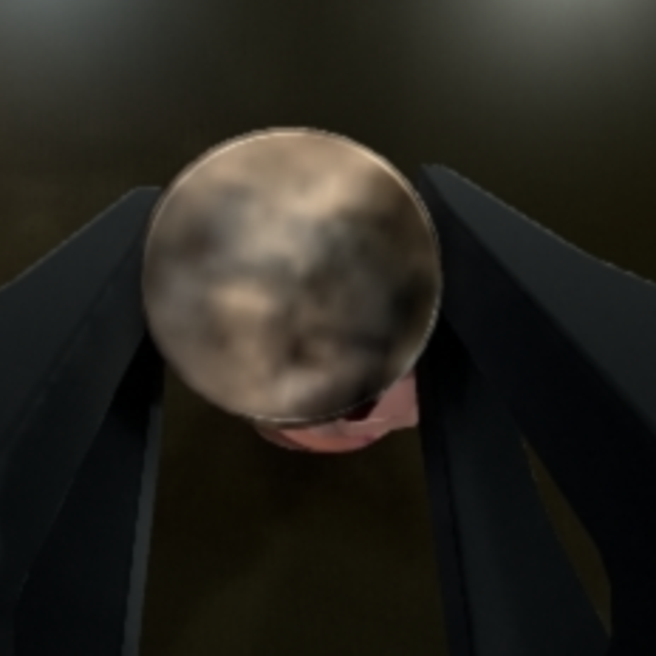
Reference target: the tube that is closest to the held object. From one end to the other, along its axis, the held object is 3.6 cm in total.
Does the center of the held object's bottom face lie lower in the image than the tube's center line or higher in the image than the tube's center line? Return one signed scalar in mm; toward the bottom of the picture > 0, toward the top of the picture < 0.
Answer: -3.5

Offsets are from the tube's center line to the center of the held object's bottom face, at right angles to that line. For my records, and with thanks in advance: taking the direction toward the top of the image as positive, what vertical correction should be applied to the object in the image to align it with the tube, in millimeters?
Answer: -3.5 mm

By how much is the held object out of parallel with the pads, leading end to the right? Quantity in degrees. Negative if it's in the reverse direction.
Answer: 1
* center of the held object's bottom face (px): x=288, y=320
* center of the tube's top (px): x=369, y=353
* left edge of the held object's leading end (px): x=177, y=318
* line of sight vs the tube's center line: 11°

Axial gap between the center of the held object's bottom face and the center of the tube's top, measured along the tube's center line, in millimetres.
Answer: Can't tell exactly when looking along the axis: roughly 2 to 16 mm. A look from the side would settle it.
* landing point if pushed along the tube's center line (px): x=285, y=324
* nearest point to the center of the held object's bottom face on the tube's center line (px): x=374, y=350
